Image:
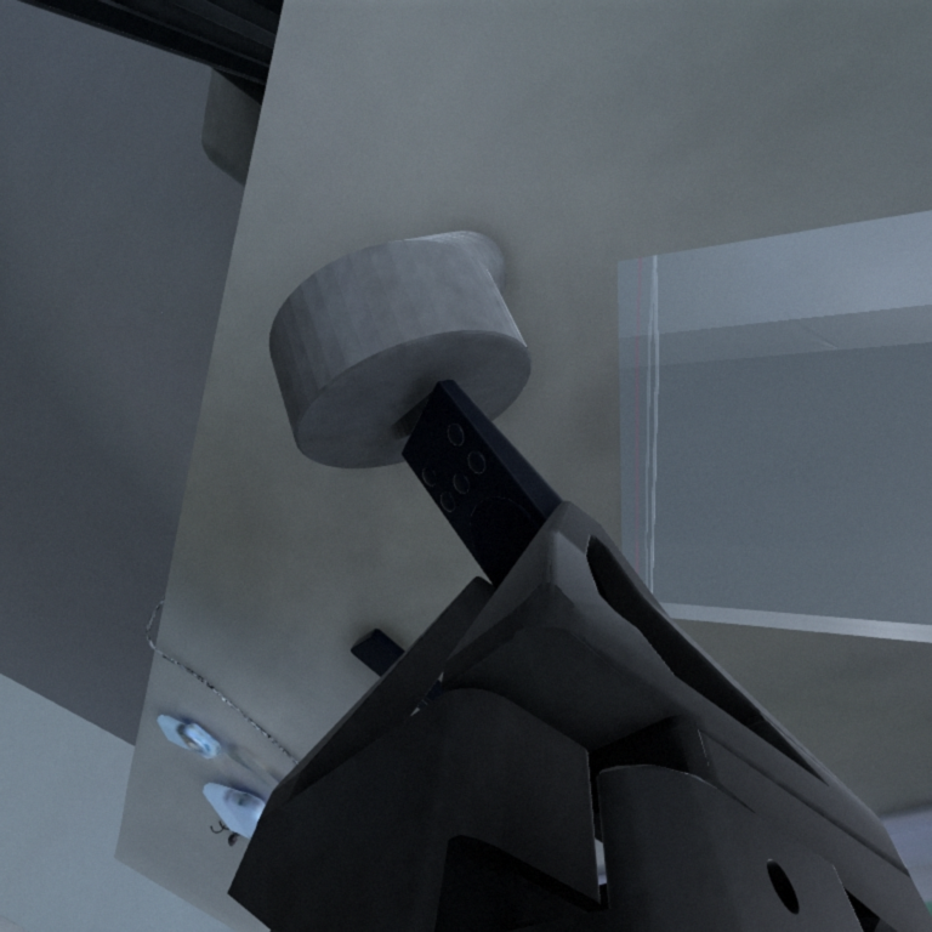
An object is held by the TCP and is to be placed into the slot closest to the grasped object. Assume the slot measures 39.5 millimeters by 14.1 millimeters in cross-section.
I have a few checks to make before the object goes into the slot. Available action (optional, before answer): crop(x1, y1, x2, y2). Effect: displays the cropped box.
crop(290, 230, 700, 640)
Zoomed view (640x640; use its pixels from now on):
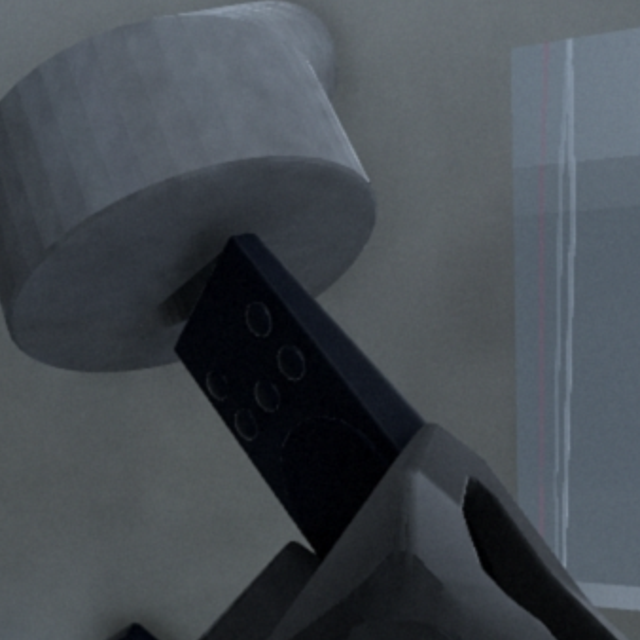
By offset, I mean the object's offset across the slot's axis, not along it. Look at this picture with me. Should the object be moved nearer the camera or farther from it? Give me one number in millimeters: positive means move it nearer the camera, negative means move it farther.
-13.8 mm
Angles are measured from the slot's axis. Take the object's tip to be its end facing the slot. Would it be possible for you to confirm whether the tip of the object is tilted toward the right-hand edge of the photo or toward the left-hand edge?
It is tilted toward the left-hand edge.
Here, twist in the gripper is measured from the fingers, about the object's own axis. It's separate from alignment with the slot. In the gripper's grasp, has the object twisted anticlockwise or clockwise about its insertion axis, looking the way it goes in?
Anticlockwise
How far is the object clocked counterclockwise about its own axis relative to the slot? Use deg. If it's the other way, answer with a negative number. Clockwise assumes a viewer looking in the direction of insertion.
18
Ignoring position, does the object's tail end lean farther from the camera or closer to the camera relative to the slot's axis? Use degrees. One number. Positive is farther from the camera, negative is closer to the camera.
0
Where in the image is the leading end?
(213, 291)
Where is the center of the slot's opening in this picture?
(204, 286)
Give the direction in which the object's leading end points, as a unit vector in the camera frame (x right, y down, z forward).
[-0.58, -0.76, 0.28]
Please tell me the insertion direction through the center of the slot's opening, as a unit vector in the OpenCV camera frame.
[-0.37, -0.89, 0.29]
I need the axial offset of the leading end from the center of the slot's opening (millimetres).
8.3 mm
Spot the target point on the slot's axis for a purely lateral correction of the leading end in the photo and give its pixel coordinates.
(216, 316)
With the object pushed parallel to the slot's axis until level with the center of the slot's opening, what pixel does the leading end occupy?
(200, 259)
